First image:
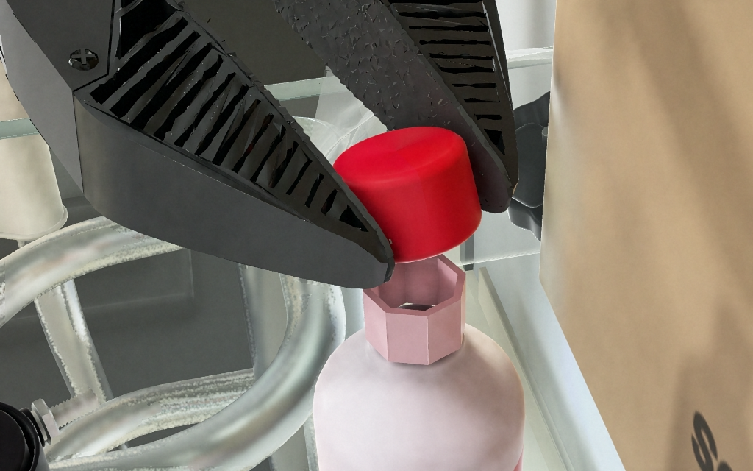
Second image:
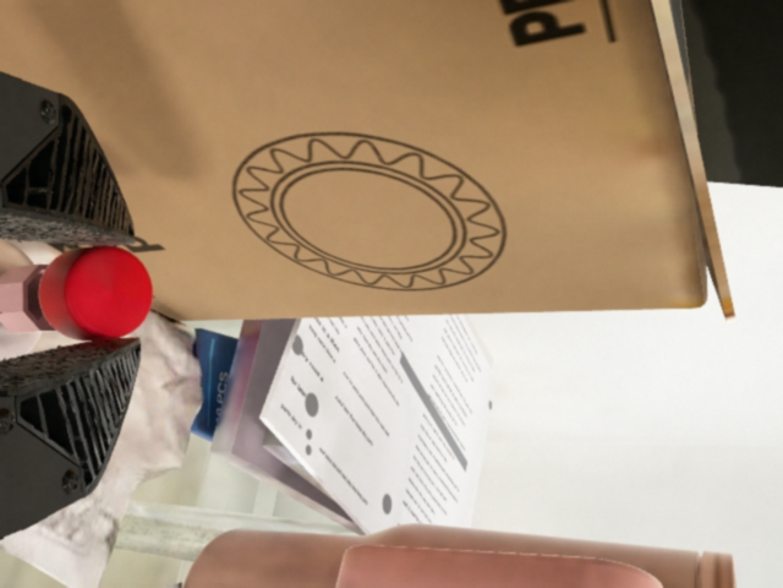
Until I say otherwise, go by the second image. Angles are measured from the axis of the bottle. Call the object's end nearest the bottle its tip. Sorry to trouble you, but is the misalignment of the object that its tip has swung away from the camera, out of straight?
Yes
